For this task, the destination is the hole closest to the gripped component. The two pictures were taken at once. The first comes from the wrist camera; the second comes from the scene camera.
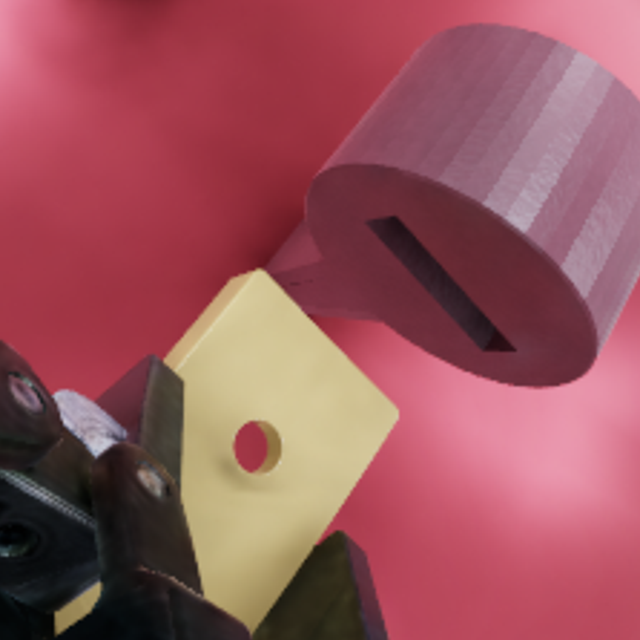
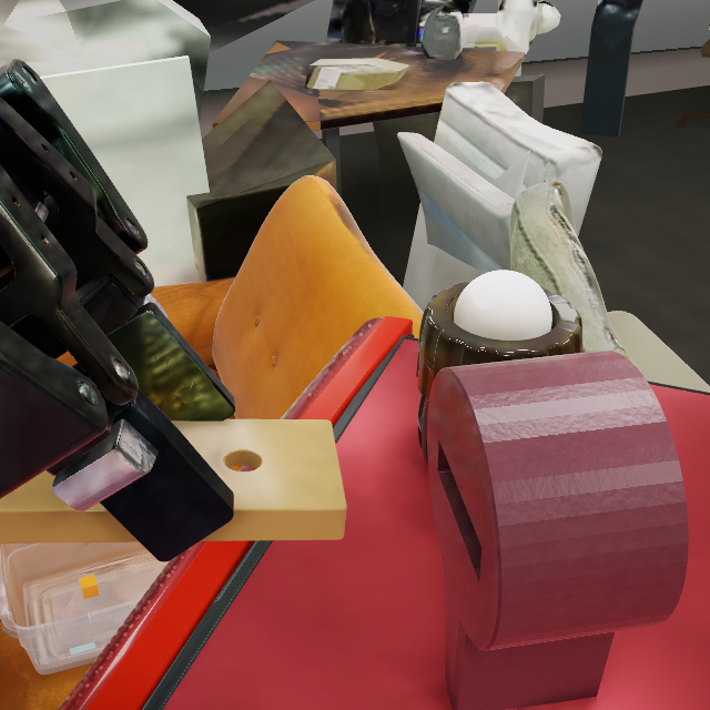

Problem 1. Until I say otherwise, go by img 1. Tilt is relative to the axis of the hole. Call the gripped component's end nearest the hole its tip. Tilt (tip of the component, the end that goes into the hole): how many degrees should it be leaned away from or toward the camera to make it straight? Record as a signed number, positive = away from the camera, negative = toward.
-7°
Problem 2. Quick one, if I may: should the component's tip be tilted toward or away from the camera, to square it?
Toward
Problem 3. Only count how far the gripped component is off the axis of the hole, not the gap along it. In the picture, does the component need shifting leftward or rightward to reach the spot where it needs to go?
It needs shifting rightward.
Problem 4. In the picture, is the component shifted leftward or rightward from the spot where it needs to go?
It's shifted leftward.
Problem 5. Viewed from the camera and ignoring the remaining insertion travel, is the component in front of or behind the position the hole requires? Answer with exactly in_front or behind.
in_front
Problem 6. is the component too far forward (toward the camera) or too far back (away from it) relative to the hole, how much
too far forward, 9 mm
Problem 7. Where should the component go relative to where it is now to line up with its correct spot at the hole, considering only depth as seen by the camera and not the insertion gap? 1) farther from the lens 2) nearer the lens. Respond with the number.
1
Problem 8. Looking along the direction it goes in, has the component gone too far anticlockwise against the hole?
Yes
